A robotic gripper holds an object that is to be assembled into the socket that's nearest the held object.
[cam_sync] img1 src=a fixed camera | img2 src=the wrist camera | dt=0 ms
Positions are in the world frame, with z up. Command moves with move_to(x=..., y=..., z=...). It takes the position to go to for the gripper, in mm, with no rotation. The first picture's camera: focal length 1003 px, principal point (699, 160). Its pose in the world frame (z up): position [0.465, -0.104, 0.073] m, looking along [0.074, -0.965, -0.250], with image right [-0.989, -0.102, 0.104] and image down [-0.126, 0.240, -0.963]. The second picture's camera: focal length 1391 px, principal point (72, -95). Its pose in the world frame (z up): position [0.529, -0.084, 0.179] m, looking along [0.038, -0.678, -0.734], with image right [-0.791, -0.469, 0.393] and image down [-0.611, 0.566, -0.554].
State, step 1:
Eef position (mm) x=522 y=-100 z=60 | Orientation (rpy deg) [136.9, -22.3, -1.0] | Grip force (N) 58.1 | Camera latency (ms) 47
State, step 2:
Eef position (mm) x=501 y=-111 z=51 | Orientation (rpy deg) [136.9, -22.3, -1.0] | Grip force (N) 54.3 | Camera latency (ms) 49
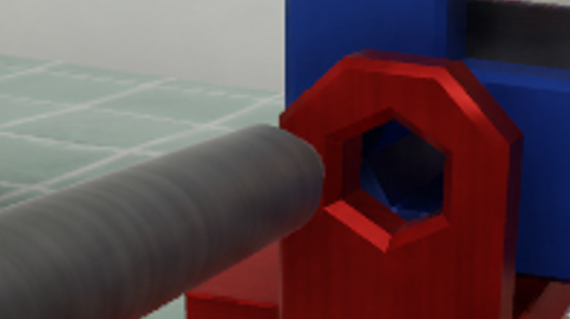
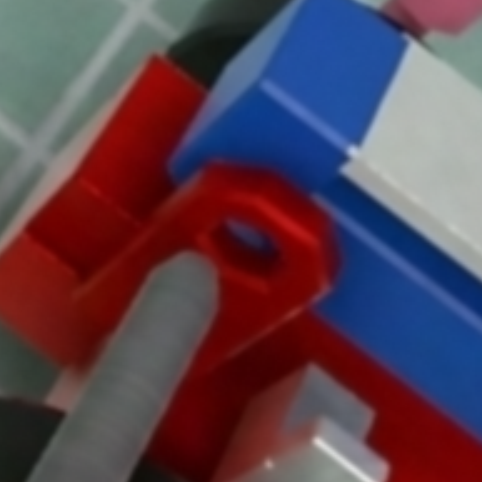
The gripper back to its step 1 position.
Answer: move_to(x=522, y=-100, z=60)
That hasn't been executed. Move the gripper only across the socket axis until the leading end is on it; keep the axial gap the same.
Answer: move_to(x=497, y=-111, z=49)
